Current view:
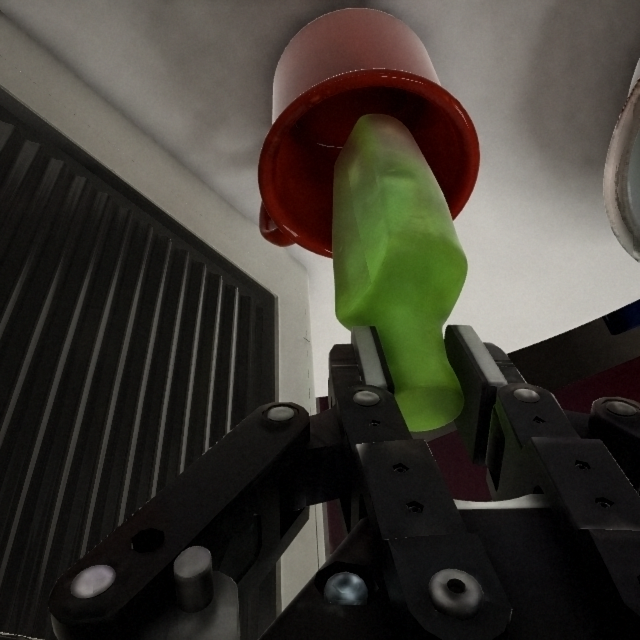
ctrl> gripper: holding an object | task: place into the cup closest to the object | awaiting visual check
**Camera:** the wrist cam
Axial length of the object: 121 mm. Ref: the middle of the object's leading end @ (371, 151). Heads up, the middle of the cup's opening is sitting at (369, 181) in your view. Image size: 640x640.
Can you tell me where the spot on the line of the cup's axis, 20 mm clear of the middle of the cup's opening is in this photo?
(374, 211)
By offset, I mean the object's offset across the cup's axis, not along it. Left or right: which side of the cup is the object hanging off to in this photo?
right
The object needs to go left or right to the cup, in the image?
Left
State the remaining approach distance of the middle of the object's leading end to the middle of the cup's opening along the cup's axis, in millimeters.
2 mm
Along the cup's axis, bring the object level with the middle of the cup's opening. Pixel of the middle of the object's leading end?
(371, 147)
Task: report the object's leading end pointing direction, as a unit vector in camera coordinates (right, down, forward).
[-0.05, -0.73, 0.68]
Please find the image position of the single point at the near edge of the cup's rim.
(349, 87)
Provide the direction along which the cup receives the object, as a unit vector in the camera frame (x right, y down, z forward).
[-0.06, -0.75, 0.66]
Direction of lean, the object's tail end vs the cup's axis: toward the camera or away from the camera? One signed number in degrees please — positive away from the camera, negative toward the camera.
-1
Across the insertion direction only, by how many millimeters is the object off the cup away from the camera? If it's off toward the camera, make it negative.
-15 mm
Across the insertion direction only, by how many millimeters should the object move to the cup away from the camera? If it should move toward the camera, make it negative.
+15 mm
